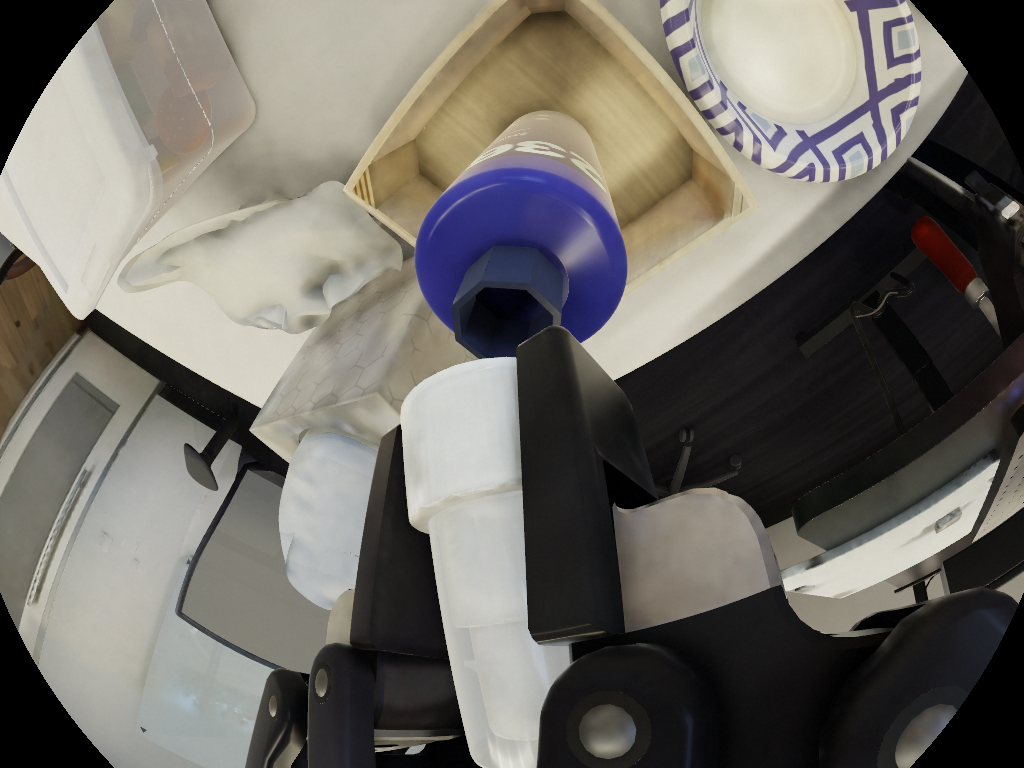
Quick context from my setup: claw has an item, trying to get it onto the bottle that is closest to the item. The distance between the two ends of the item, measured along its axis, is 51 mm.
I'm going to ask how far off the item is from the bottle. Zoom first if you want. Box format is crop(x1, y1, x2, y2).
crop(200, 110, 780, 690)
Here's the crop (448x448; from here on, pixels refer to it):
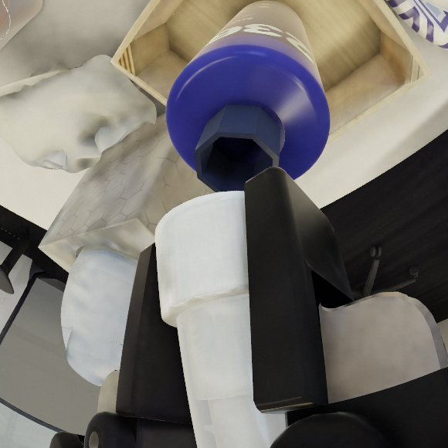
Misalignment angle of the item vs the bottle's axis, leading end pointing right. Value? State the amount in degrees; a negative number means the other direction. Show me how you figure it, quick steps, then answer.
Leading end at (222, 232)
30 mm back along its center line: (251, 381)
If it were straight, that would be at (191, 378)
The difference has a component of 61.0 px right
At about 6.13 px/mm, that's 61.0 / 6.13 = 10.0 mm
Its back end leans asin(10.0 / 30) = 19° that way, so its leading end points left
=> -19
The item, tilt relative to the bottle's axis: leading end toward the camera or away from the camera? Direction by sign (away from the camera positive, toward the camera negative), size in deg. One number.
-7
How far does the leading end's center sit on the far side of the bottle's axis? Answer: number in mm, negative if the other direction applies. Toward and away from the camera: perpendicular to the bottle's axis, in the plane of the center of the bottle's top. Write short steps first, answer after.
Leading end at (222, 232), bottle at (236, 168)
Gap along the axis ≈ 19.1 mm
Pushed straight on, it lands at (235, 173)
Its miss has a component of 5.1 px away from the camera
Scale that way ≈ 3.07 px/mm
Offset = 5.1 / 3.07 = 1.7 mm
=> 1.7
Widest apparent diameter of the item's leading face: 134 px
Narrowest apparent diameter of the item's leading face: 68 px
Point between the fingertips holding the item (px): (233, 236)
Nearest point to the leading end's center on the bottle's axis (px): (222, 227)
